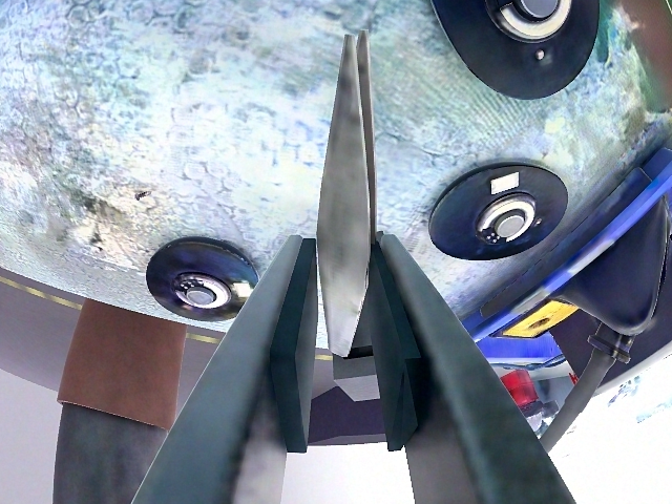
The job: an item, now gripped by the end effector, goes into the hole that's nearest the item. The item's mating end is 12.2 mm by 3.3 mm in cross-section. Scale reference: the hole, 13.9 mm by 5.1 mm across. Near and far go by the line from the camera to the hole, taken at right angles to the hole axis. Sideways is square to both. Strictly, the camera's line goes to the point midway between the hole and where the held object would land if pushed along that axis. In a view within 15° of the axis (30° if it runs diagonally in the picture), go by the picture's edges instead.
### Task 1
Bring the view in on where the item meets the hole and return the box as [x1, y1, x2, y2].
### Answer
[230, 270, 380, 420]
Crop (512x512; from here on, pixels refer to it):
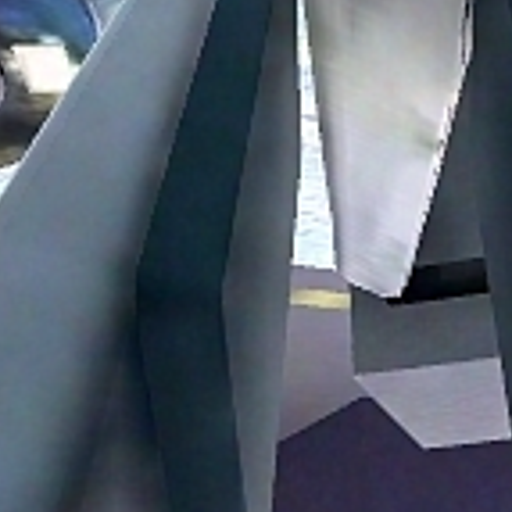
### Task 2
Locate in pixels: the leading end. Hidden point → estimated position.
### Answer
[370, 281]
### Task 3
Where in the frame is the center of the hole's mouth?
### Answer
[437, 281]
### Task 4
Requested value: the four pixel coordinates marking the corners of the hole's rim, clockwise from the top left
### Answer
[384, 271], [489, 255], [493, 292], [386, 307]
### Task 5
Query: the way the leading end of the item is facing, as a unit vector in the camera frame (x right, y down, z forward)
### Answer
[-0.02, 0.62, 0.78]
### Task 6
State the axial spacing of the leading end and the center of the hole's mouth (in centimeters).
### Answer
0.3
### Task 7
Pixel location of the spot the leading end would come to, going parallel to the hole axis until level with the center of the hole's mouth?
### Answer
[374, 288]
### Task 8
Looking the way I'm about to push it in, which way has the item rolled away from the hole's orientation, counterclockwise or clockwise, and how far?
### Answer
Clockwise, 29°.
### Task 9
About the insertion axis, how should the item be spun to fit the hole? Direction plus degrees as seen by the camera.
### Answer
CCW 29°
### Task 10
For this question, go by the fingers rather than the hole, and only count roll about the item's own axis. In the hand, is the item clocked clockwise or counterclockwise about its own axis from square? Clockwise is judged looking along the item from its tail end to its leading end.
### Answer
clockwise
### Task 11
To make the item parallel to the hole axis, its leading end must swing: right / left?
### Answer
right
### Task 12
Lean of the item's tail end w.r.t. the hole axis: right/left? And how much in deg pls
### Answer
13° right
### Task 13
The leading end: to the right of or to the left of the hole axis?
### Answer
left
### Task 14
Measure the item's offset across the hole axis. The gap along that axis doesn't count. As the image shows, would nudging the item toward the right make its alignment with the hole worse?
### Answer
No
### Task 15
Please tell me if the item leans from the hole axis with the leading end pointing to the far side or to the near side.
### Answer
far side
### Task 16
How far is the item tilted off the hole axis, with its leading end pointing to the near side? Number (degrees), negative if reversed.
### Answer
-7
